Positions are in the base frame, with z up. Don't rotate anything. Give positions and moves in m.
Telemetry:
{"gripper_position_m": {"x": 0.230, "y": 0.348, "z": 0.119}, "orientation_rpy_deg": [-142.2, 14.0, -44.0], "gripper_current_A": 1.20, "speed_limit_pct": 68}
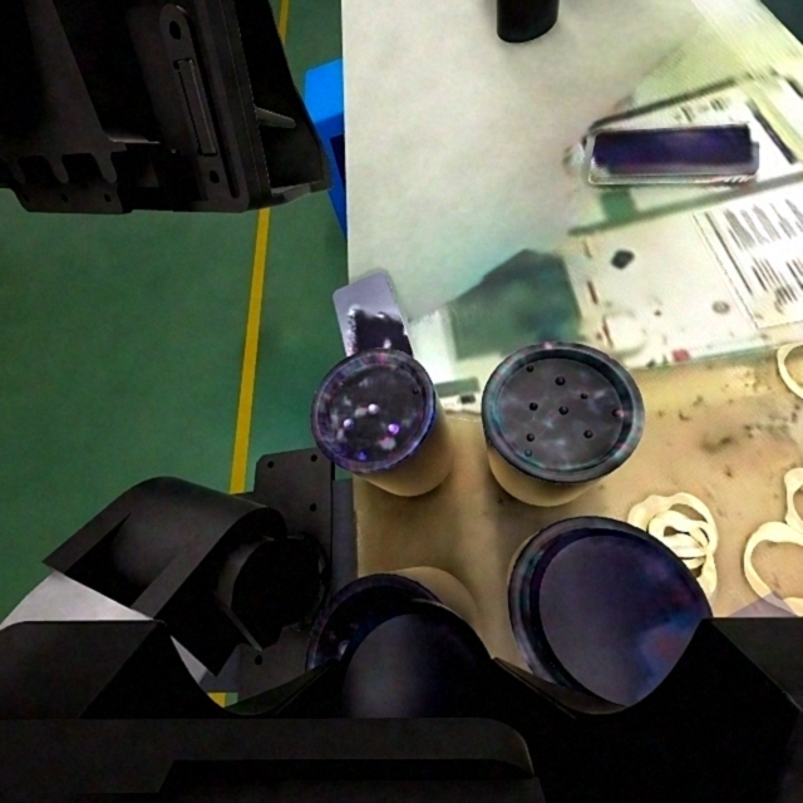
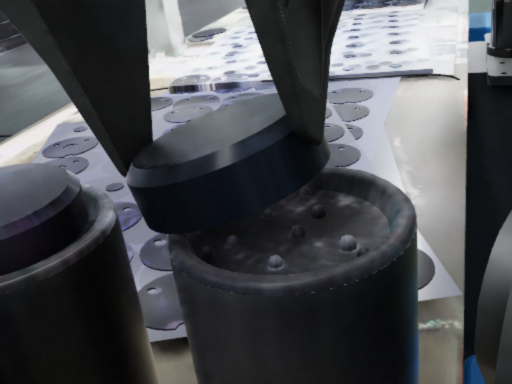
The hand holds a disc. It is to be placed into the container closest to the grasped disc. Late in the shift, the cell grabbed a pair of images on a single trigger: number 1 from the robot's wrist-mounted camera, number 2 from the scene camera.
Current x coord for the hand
0.230
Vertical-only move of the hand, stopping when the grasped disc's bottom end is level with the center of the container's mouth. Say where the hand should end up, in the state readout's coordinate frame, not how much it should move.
{"x": 0.230, "y": 0.348, "z": 0.110}
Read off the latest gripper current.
1.20 A
